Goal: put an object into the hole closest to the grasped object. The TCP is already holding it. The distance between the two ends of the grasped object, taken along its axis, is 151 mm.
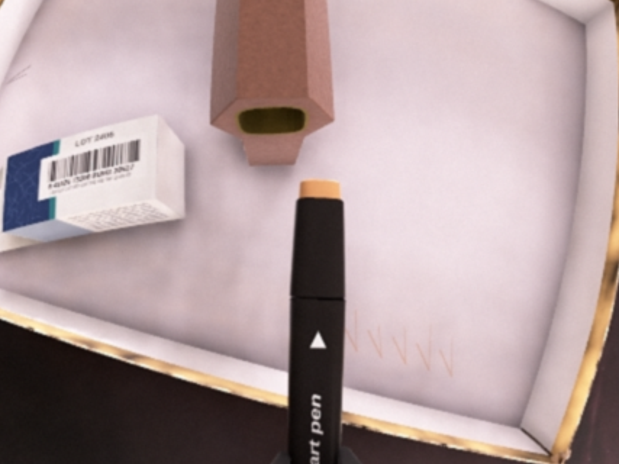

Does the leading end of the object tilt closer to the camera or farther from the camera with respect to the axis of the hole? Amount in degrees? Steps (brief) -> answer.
Leading end at (319, 183)
50 mm back along its center line: (315, 373)
If it were straight, that would be at (326, 374)
The difference has a component of 0.5 px farther from the camera
At about 0.81 px/mm, that's 0.5 / 0.81 = 0.6 mm
Its tail end leans asin(0.6 / 50) = 1° that way, so its leading end points closer to the camera
Final answer: closer, 1°
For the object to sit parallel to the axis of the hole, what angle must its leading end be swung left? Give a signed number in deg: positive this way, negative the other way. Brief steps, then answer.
Leading end at (319, 183)
50 mm back along its center line: (315, 373)
If it were straight, that would be at (326, 374)
The difference has a component of 10.7 px left
At about 3.8 px/mm, that's 10.7 / 3.8 = 2.8 mm
Its tail end leans asin(2.8 / 50) = 3° that way, so its leading end points right
Final answer: +3
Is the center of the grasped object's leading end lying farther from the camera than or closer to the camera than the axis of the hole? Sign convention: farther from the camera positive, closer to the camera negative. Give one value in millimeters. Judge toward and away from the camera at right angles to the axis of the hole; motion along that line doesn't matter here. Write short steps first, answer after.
Leading end at (319, 183), hole at (272, 121)
Gap along the axis ≈ 24.7 mm
Pushed straight in, it lands at (316, 100)
Its miss has a component of 20.1 px closer to the camera
Scale that way ≈ 1.42 px/mm
Offset = 20.1 / 1.42 = 14.2 mm
Final answer: -14.2
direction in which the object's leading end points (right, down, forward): [0.02, -0.99, -0.13]
